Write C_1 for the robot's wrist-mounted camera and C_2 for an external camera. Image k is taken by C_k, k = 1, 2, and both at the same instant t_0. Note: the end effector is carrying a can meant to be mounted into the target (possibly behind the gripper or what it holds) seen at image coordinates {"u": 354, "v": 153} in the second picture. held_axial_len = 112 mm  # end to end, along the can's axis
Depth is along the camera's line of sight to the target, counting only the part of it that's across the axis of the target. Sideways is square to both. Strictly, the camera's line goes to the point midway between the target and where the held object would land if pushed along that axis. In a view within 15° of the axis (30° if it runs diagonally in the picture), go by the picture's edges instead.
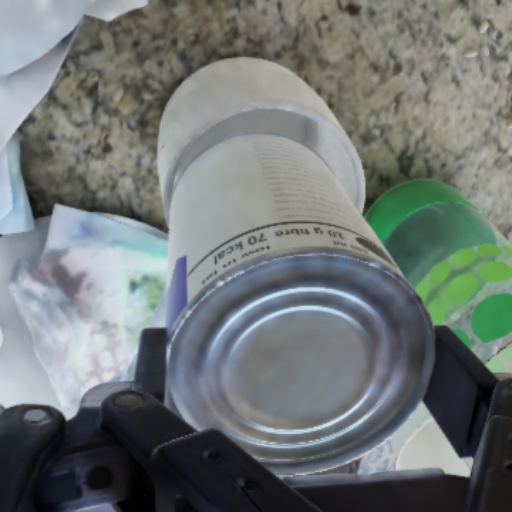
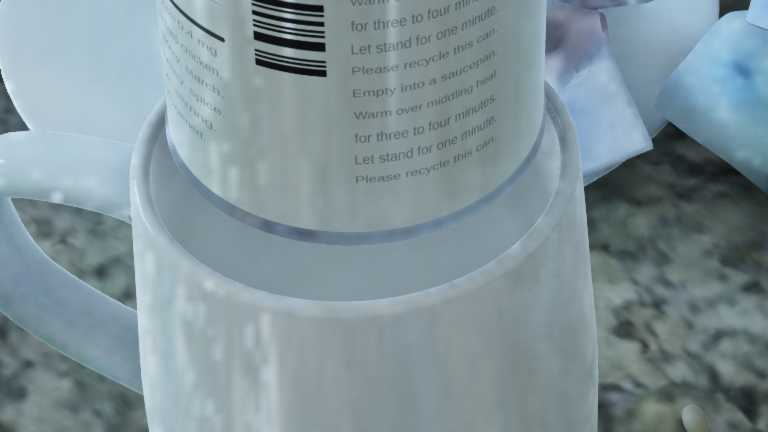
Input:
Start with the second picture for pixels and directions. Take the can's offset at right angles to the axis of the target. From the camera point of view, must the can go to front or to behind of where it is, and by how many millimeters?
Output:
To front, 7 mm

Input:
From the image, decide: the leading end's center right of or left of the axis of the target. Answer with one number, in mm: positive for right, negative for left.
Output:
1

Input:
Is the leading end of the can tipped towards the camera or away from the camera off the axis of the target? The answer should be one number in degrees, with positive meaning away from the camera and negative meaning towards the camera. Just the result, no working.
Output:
1
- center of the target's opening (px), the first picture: x=266, y=200
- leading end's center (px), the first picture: x=256, y=216
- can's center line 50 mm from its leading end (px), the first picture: x=272, y=270
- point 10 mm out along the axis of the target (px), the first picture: x=270, y=209
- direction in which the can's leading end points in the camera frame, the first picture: [-0.01, -0.53, 0.85]
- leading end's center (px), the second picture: x=355, y=114
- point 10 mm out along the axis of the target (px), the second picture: x=351, y=115
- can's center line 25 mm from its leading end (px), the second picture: x=352, y=16
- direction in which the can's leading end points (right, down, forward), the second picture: [0.02, 0.72, 0.69]
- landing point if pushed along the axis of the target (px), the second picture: x=357, y=129
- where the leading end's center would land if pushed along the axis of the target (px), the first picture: x=255, y=212
